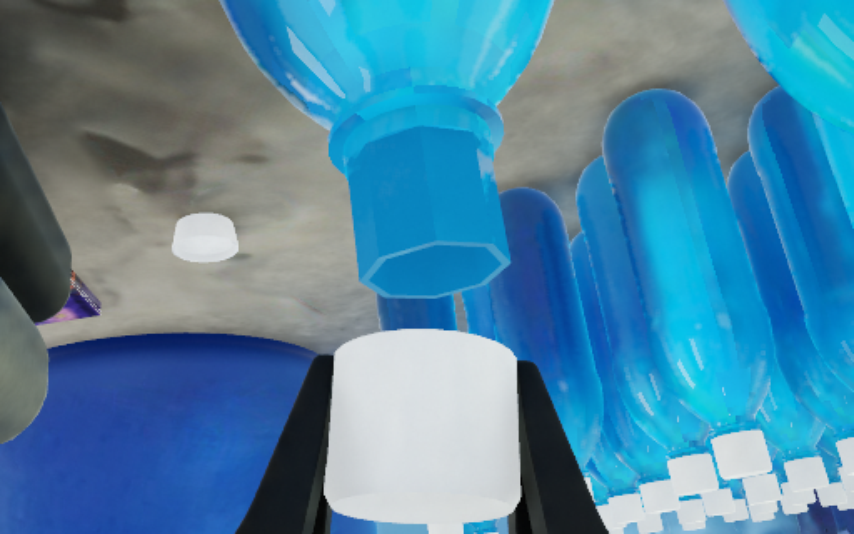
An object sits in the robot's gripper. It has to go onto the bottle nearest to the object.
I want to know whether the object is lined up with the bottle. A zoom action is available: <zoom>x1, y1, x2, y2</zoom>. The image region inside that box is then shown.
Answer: <zoom>180, 94, 620, 534</zoom>
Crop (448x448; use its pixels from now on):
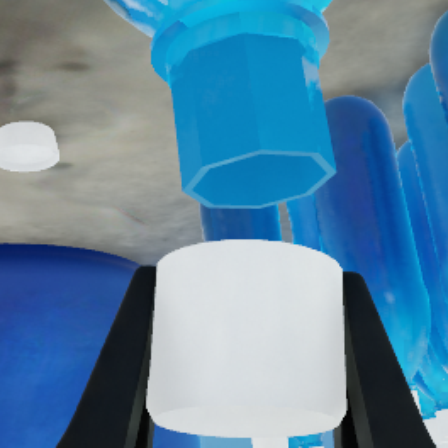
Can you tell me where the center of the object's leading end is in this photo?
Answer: [249, 274]
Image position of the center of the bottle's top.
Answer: [260, 181]
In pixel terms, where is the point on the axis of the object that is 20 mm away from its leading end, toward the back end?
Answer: [246, 396]
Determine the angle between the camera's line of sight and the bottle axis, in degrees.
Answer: 68 degrees
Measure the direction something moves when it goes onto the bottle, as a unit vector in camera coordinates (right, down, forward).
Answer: [-0.13, -0.92, 0.38]
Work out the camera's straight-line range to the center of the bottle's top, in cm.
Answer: 13.7 cm
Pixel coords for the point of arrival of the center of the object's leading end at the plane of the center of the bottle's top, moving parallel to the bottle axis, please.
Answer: [238, 199]
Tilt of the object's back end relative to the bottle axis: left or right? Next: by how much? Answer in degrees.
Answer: Left, 8 degrees
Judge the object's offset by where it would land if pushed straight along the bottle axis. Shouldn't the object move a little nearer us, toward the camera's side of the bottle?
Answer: Yes
